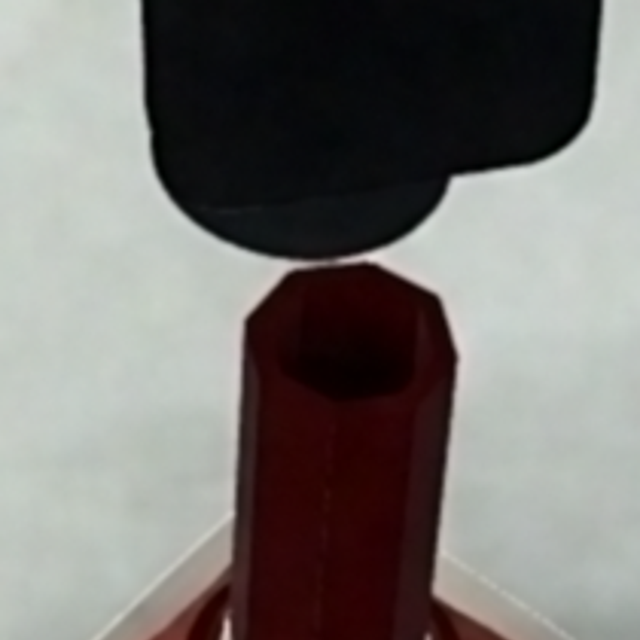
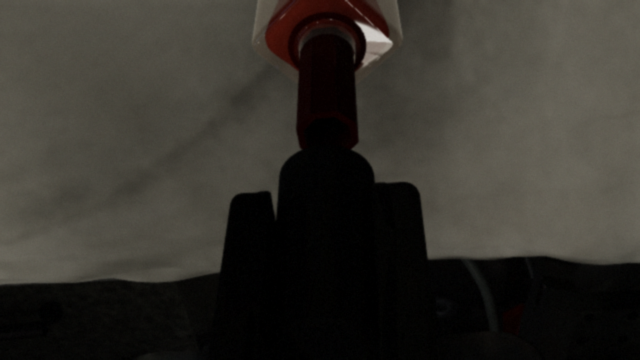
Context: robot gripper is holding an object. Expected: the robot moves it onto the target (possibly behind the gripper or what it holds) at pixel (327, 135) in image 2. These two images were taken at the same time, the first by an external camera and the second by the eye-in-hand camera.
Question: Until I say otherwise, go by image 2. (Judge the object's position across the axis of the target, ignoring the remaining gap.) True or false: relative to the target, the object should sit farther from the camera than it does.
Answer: True
